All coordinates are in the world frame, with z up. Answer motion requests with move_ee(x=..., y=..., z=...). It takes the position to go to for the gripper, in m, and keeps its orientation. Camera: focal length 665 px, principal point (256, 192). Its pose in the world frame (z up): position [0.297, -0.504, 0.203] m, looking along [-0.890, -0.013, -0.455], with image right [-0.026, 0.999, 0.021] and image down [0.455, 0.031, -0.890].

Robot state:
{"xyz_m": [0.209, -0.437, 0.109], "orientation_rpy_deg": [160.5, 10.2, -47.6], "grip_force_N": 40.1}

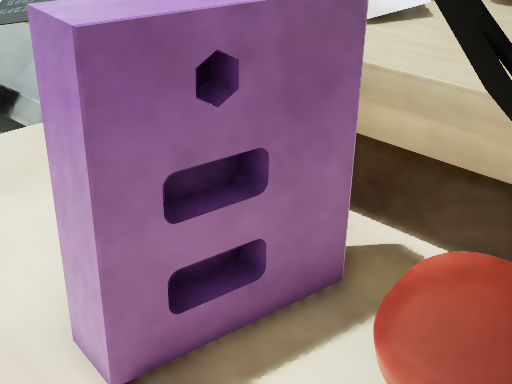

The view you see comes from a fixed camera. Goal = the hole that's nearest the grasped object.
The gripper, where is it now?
[0.209, -0.437, 0.109]
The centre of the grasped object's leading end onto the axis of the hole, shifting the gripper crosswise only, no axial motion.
move_ee(x=0.209, y=-0.437, z=0.109)
